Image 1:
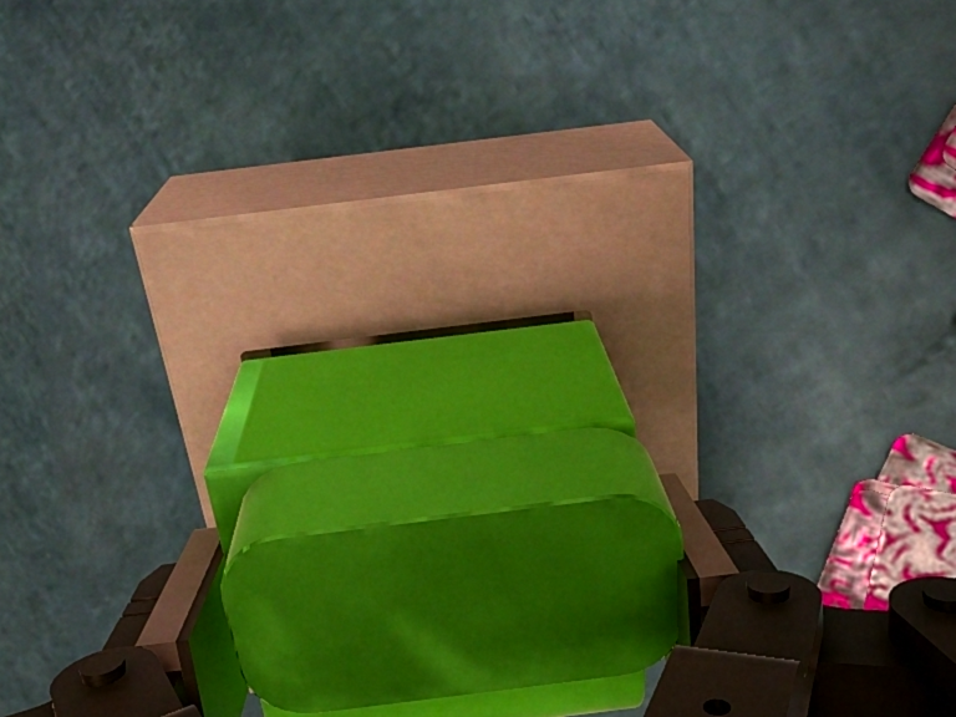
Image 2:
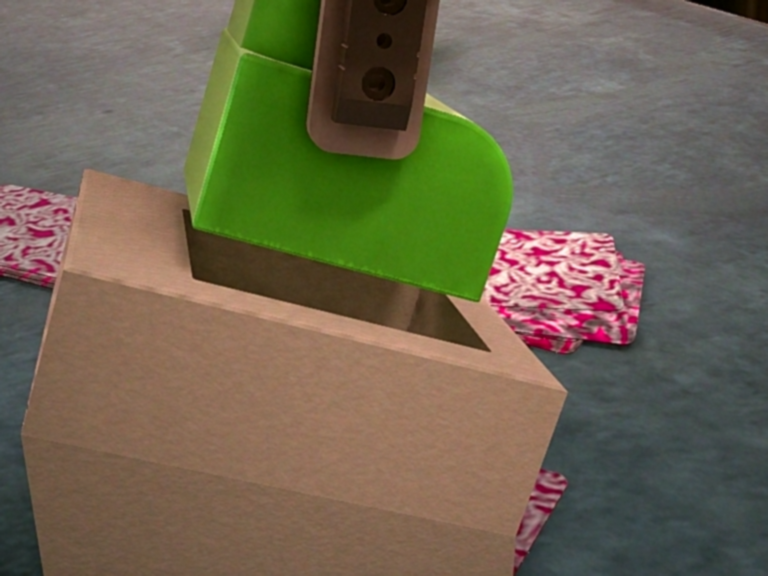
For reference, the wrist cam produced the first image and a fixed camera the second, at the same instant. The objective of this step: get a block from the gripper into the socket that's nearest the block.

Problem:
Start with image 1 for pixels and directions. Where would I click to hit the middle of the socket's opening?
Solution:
[437, 485]
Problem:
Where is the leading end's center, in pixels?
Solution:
[438, 493]
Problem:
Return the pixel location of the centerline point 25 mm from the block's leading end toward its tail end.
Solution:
[442, 577]
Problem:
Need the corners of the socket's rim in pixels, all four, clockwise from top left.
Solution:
[239, 351], [591, 309], [609, 601], [303, 639]
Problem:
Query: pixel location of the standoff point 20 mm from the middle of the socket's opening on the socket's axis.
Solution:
[440, 545]
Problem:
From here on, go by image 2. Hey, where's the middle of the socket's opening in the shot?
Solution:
[325, 275]
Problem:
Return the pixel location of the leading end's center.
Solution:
[320, 232]
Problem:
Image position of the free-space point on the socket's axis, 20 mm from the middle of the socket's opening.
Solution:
[351, 193]
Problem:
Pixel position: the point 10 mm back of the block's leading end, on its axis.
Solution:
[333, 191]
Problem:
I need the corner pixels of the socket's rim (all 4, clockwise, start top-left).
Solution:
[181, 208], [428, 272], [493, 353], [192, 279]
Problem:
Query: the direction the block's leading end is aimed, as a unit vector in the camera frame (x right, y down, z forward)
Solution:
[-0.30, 0.93, 0.22]
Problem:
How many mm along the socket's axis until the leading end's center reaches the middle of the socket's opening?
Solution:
9.3 mm
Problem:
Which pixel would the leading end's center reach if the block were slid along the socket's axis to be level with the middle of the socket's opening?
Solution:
[309, 270]
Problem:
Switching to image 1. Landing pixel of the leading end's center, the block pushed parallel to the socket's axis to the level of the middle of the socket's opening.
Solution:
[437, 467]
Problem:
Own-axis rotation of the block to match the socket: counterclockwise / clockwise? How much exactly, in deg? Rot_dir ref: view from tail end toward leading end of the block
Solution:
0°
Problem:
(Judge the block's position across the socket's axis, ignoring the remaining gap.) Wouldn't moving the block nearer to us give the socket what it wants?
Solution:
No
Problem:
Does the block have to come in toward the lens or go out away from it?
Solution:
out
